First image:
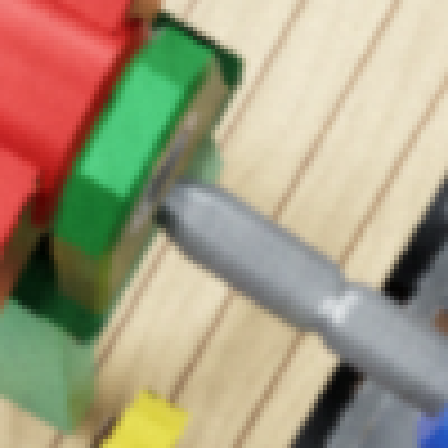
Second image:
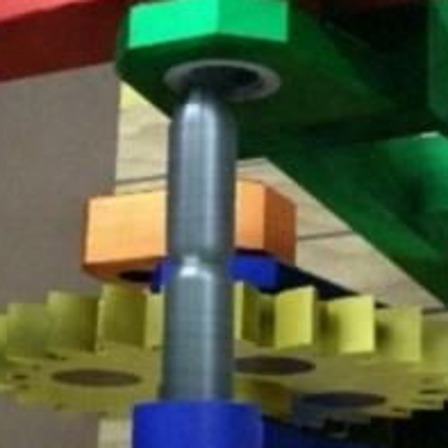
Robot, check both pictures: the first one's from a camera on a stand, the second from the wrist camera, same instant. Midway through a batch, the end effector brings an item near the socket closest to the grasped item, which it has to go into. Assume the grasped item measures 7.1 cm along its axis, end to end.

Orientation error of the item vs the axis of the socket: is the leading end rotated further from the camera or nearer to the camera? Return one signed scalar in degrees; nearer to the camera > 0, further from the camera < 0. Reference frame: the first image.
5
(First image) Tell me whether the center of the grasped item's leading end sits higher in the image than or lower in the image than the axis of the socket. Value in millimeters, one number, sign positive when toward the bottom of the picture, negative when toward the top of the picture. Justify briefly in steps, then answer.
Leading end at (164, 196), socket at (163, 172)
Gap along the axis ≈ 1.2 mm
Pushed straight in, it lands at (152, 189)
Its miss has a component of 19.9 px toward the bottom of the picture
Scale that way ≈ 11.59 px/mm
Offset = 19.9 / 11.59 = 1.7 mm
Answer: 1.7
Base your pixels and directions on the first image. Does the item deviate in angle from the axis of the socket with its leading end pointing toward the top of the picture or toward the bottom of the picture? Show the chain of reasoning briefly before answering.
Leading end at (164, 196)
20 mm back along its center line: (350, 319)
If it were straight, that would be at (357, 310)
The difference has a component of 11.2 px toward the bottom of the picture
At about 11.35 px/mm, that's 11.2 / 11.35 = 1.0 mm
Its rear end leans asin(1.0 / 20) = 3° that way, so its leading end points toward the top of the picture
Answer: up
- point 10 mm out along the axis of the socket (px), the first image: (259, 229)
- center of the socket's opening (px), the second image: (222, 79)
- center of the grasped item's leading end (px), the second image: (203, 91)
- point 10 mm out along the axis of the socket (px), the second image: (219, 173)
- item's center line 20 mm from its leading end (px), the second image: (199, 287)
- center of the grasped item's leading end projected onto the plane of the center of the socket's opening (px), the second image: (203, 80)
